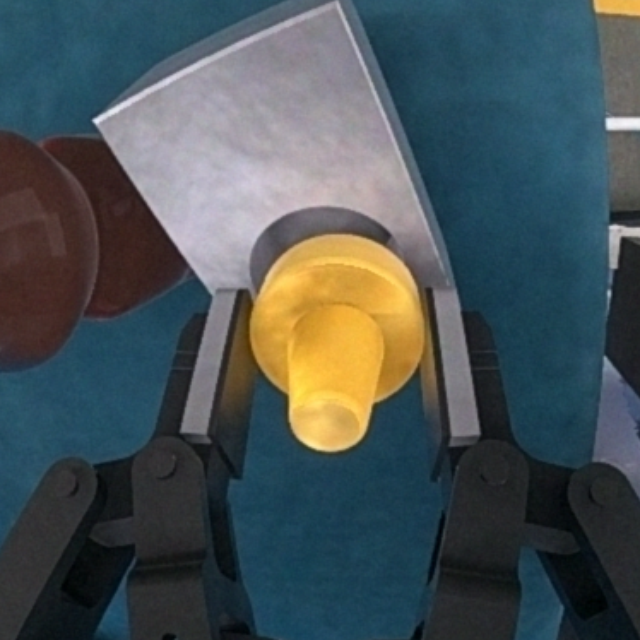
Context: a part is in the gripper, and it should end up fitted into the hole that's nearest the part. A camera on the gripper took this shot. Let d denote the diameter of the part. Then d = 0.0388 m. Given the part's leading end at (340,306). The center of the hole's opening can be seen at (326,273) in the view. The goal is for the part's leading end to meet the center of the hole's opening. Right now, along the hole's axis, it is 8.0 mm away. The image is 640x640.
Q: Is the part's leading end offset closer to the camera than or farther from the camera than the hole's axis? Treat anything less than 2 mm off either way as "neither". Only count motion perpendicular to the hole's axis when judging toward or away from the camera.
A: farther

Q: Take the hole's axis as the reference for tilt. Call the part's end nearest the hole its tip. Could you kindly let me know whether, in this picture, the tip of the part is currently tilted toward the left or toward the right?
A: The tip is tilted toward the right.

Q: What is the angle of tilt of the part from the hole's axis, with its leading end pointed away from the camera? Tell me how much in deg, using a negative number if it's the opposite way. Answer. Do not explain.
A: +15.0

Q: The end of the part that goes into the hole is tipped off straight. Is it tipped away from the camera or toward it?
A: away
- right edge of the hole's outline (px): (404,276)
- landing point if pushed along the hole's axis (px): (340,285)
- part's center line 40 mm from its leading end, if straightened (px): (337,446)
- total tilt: 15.2 degrees
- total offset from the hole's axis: 5.3 mm
